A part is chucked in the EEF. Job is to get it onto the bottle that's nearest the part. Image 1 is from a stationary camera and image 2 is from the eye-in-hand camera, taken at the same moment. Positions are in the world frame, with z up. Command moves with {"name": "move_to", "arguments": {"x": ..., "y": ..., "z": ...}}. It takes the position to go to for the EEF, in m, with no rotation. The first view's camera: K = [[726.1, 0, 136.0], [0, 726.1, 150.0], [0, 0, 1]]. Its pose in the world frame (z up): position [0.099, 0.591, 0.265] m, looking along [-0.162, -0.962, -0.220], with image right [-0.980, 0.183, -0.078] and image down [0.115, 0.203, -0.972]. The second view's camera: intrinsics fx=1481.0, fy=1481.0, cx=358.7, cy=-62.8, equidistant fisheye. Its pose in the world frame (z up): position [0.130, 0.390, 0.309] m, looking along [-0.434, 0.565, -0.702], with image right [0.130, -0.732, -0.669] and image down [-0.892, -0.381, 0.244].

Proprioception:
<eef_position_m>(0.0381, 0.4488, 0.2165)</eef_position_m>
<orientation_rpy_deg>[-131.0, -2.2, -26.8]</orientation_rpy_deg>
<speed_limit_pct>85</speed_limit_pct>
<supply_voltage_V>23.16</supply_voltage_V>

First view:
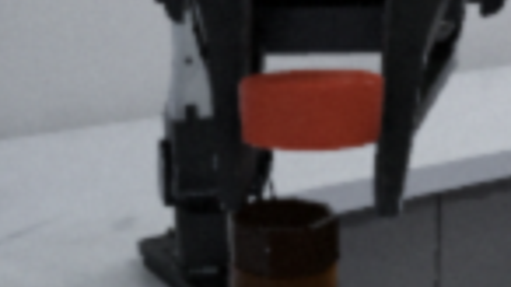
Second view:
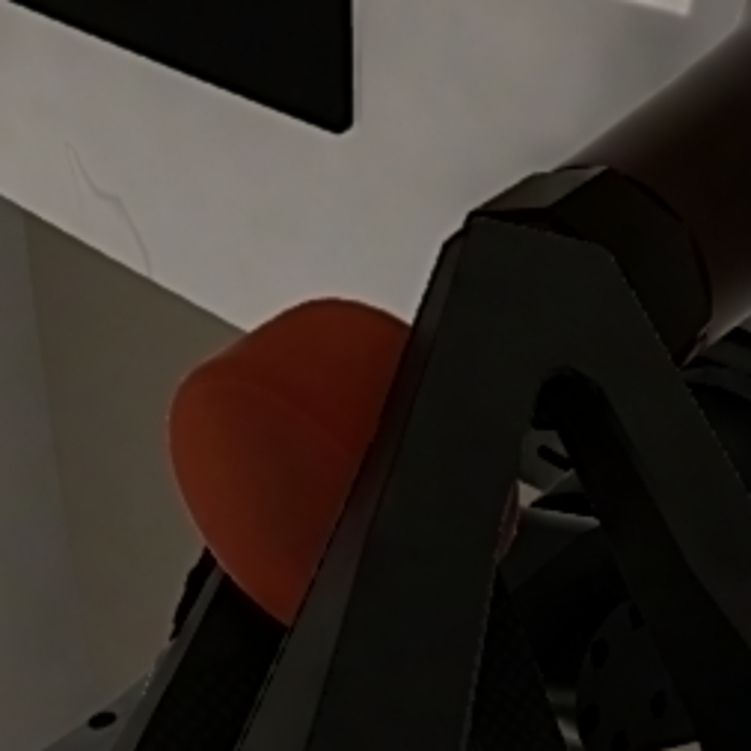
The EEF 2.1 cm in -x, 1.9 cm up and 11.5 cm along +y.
{"name": "move_to", "arguments": {"x": 0.0171, "y": 0.5638, "z": 0.2355}}
